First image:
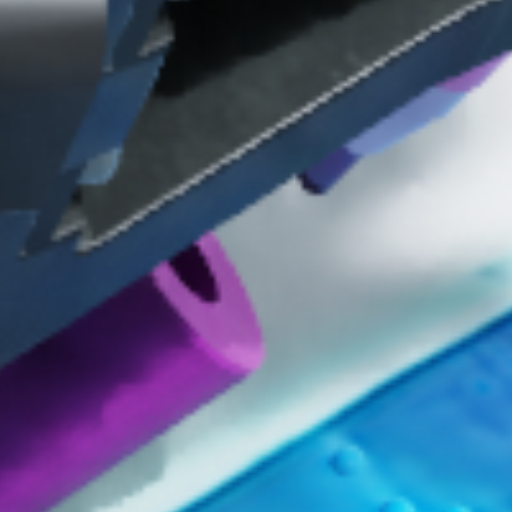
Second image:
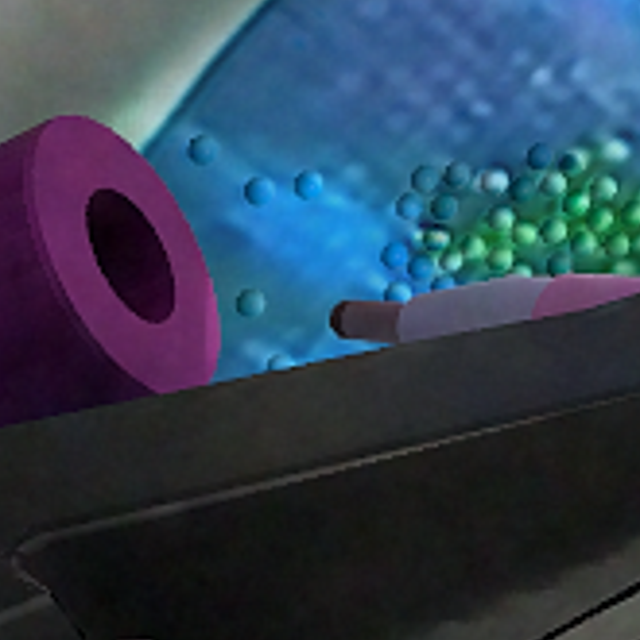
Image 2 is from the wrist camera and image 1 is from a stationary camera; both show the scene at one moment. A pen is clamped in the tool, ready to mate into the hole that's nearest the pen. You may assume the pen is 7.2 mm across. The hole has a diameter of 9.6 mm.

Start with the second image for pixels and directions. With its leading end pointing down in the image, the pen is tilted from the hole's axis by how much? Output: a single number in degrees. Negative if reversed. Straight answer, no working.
-20

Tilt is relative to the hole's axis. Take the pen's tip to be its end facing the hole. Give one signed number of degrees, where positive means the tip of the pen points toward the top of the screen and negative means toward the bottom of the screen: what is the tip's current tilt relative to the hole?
20

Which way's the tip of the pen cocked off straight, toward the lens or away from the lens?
Away

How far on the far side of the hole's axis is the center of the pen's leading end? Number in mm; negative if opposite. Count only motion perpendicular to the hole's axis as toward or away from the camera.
-3

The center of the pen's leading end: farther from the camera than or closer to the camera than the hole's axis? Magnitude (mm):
closer, 3 mm

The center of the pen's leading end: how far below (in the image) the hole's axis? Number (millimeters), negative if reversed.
9

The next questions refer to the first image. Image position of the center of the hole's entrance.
(176,244)

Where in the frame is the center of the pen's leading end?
(310,182)

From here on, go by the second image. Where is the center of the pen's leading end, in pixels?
(339,318)

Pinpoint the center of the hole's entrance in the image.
(132,255)

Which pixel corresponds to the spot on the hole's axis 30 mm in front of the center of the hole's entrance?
(539,64)

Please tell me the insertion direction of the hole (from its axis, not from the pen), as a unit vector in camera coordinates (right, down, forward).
[-0.87, 0.36, 0.34]

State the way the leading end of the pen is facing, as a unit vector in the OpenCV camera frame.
[-0.80, -0.08, 0.59]

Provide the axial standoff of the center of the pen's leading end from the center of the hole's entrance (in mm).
13 mm

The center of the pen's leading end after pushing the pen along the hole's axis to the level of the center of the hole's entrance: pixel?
(172,391)

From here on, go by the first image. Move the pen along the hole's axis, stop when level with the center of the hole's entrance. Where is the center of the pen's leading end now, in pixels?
(158,284)

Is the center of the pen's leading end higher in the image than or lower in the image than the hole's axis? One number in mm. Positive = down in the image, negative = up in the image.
2
